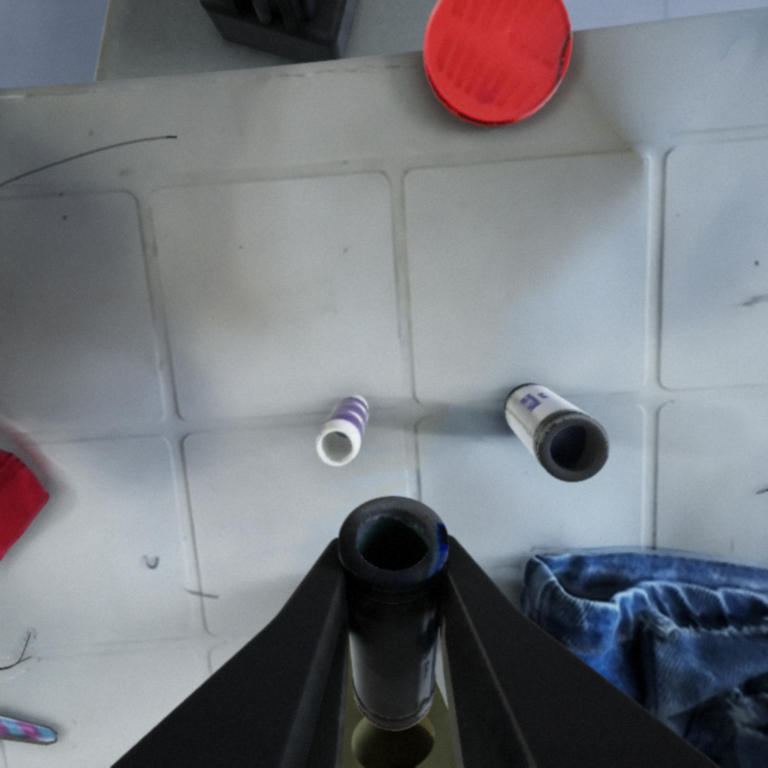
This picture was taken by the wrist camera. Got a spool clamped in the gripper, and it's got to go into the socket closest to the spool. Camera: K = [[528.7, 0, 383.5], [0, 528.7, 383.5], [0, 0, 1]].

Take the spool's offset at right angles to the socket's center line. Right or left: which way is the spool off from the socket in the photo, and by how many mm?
Right, 2 mm
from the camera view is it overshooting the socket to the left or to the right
to the right
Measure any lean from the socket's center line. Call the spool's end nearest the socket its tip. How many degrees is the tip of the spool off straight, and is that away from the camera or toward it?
28°, away from the camera
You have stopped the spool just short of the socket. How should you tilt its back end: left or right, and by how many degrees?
Left, 3°
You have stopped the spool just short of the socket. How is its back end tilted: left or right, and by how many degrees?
Right, 3°
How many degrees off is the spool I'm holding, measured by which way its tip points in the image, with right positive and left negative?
-3°
